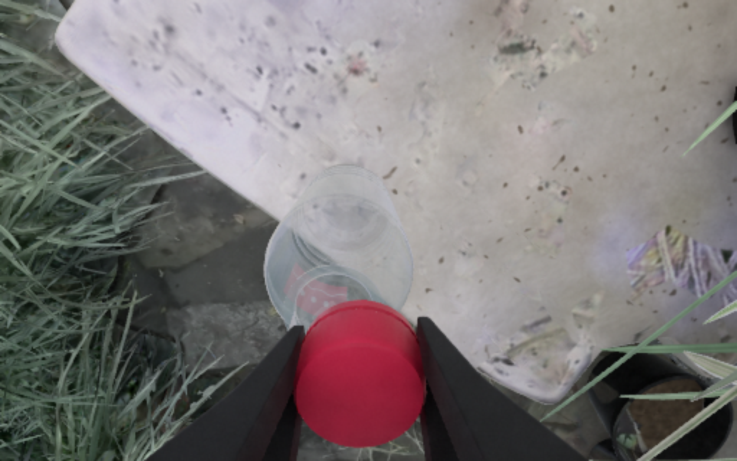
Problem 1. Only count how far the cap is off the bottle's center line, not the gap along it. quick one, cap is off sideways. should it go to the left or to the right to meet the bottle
to the left

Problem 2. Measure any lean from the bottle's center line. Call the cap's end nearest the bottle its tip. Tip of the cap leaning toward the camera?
Yes

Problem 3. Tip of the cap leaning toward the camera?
Yes

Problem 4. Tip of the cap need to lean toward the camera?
No
